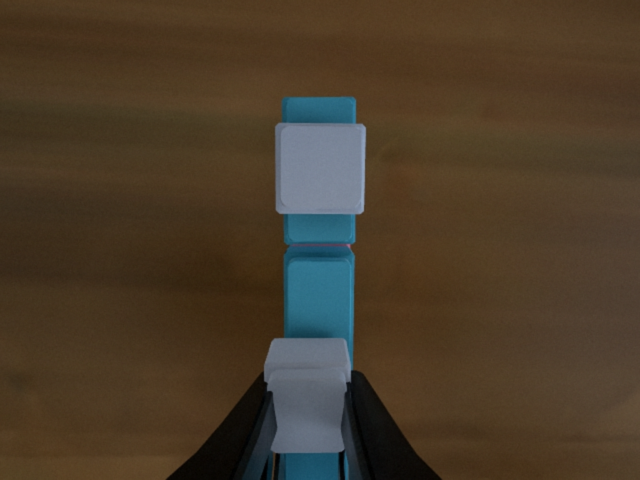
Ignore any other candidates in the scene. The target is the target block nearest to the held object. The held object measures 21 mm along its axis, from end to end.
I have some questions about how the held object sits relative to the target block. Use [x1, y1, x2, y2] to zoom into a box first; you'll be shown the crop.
[130, 90, 520, 480]
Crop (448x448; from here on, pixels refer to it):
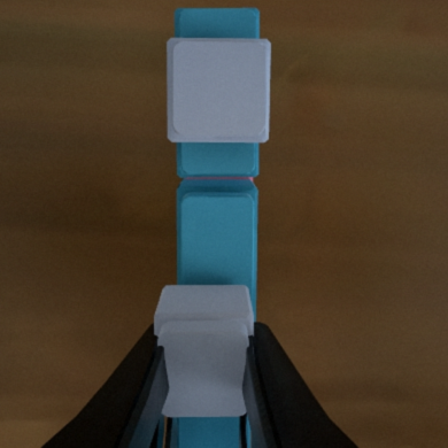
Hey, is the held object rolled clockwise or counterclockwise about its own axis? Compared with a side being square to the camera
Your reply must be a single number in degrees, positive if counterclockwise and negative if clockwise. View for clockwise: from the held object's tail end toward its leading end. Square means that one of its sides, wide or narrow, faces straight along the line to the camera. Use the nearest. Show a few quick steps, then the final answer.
Across its leading end, its midline runs from (163, 325) to (248, 325)
Square to the camera, that would run from (163, 323) to (248, 327)
So it's rolled about 3° counterclockwise
Answer: 3
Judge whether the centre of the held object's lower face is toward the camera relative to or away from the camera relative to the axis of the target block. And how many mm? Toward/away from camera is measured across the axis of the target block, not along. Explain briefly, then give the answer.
Leading end at (205, 325), target block at (217, 273)
Gap along the axis ≈ 1.8 mm
Pushed straight on, it lands at (206, 321)
Its miss has a component of 48.8 px away from the camera
Scale that way ≈ 4.01 px/mm
Offset = 48.8 / 4.01 = 12.2 mm
Answer: 12.2 mm away
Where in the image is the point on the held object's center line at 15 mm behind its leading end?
(204, 359)
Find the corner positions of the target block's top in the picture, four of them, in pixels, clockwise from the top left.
(179, 195), (255, 195), (252, 347), (180, 347)
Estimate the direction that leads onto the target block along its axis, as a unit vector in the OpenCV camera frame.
[-0.01, -0.11, 0.99]
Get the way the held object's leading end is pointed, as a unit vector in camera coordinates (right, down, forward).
[0.00, -0.12, 0.99]
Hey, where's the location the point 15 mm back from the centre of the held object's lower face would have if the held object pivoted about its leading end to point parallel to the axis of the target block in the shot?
(204, 359)
